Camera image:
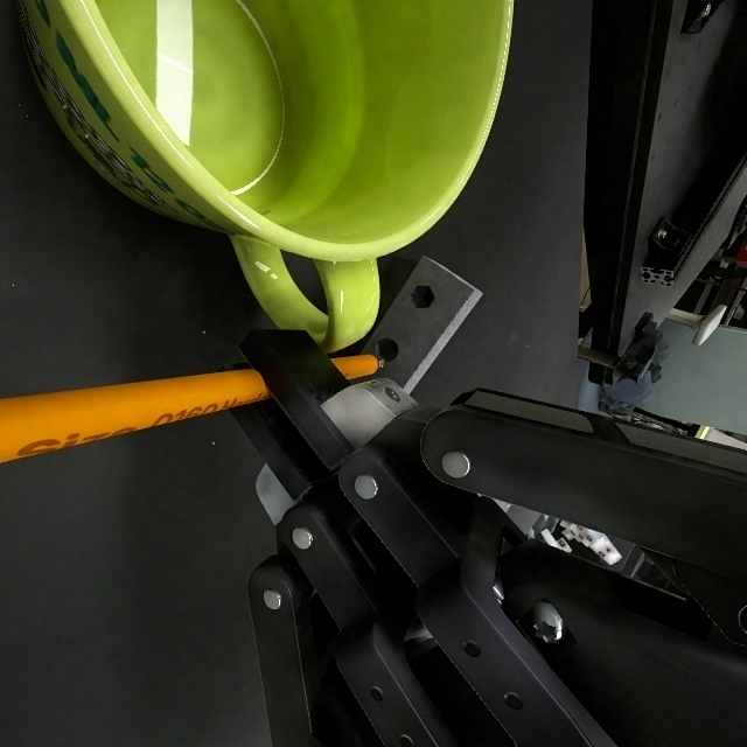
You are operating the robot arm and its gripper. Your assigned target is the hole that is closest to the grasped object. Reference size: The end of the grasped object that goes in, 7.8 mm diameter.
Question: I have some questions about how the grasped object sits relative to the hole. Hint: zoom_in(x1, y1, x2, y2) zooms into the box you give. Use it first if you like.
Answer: zoom_in(330, 290, 450, 410)
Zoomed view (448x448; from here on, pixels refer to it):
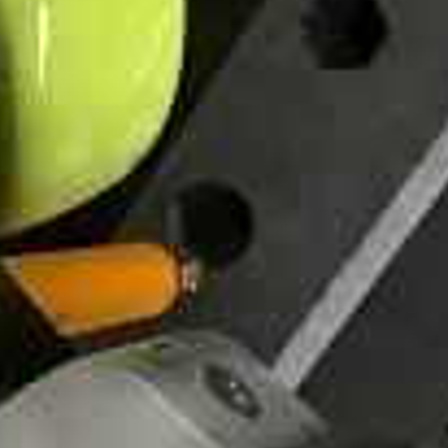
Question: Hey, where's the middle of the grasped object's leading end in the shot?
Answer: (186, 270)
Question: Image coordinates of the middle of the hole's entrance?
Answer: (210, 225)
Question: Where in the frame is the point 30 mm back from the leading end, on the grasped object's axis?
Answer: (53, 295)
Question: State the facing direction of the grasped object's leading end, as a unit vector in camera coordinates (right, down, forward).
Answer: [0.43, -0.11, 0.90]
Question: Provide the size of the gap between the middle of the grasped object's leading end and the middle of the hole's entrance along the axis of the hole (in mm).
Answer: 2.5 mm
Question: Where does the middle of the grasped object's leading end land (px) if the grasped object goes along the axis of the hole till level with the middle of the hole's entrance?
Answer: (194, 267)
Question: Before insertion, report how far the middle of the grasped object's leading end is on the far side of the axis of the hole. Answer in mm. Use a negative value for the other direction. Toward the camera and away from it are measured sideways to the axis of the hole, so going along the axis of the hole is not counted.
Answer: 3.7
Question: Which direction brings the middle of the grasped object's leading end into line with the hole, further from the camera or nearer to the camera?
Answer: Nearer
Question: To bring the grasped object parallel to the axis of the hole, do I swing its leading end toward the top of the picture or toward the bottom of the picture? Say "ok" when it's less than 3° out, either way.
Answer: Up
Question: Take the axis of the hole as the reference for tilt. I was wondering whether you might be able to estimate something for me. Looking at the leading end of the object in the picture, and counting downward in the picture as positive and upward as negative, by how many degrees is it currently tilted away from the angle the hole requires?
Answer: +5°
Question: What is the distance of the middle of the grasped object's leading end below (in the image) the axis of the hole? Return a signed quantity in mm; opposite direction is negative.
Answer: 3.7
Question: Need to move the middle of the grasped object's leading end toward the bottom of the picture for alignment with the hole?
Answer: No
